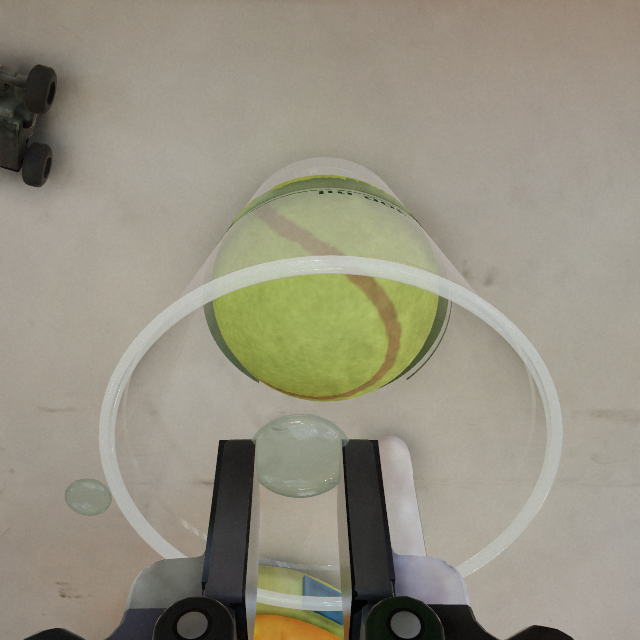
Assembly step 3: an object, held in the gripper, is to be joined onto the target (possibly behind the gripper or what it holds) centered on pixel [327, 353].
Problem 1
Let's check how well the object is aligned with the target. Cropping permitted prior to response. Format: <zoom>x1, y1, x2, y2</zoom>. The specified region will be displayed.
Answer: <zoom>160, 280, 440, 560</zoom>
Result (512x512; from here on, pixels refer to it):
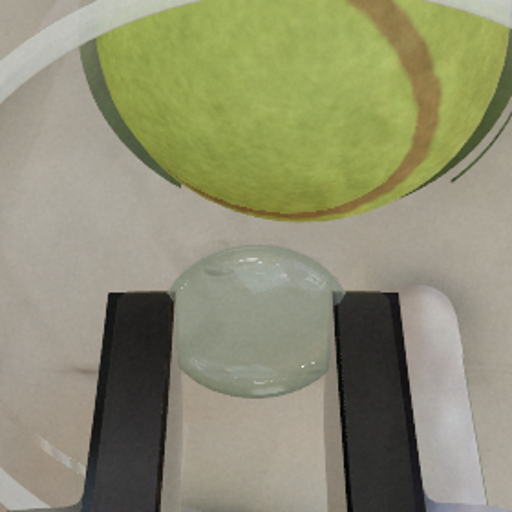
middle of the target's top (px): (306, 133)
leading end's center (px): (256, 303)
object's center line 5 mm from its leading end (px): (256, 336)
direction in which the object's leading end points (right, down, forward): [-0.02, -0.56, 0.83]
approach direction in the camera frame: [-0.01, -0.54, 0.84]
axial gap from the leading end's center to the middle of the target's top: 0.0404 m
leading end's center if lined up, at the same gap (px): (313, 339)
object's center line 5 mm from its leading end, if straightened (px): (255, 335)
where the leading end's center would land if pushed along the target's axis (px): (259, 101)
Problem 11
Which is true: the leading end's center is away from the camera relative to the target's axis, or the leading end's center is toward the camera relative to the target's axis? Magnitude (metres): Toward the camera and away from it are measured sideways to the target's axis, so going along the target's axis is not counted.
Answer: toward, 0.0054 m
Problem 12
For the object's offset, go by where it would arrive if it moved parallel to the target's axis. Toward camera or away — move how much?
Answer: 5.4 mm away from the camera.
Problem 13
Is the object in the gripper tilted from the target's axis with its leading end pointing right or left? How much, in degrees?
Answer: left, 1°
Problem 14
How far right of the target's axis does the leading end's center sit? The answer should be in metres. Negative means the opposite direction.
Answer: -0.0063
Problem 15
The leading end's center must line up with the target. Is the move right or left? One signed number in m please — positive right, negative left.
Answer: 0.0063
